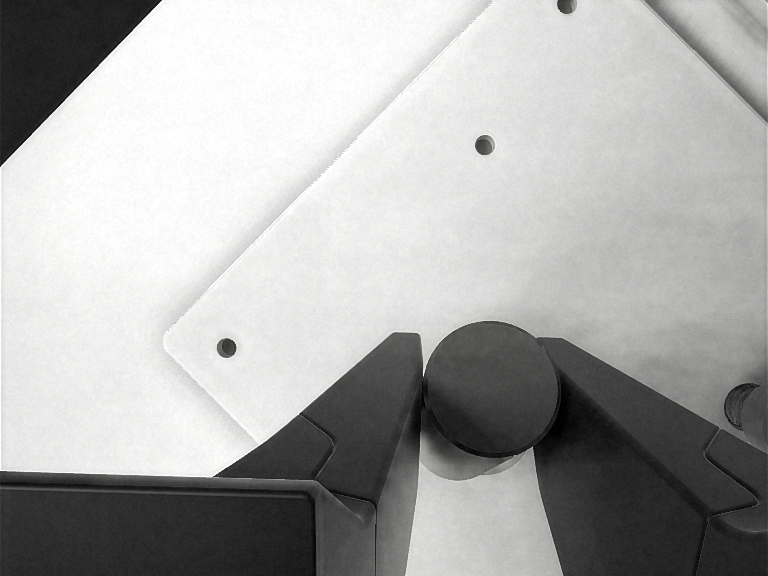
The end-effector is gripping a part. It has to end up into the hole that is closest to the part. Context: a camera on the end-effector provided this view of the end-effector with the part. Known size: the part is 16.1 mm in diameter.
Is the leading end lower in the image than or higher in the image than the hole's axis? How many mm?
Higher, 1 mm
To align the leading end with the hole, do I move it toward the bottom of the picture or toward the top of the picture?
Down
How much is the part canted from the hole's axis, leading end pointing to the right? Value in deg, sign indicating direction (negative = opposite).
-0.8
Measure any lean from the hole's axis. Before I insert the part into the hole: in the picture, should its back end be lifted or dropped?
Dropped
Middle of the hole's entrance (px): [485, 429]
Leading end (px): [456, 433]
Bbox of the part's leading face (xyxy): [410, 388, 502, 480]
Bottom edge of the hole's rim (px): [485, 474]
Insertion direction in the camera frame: [0.02, -0.02, 1.00]
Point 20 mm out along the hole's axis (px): [499, 453]
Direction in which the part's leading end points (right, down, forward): [0.00, 0.29, 0.96]
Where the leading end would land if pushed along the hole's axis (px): [453, 424]
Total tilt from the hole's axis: 17.9°
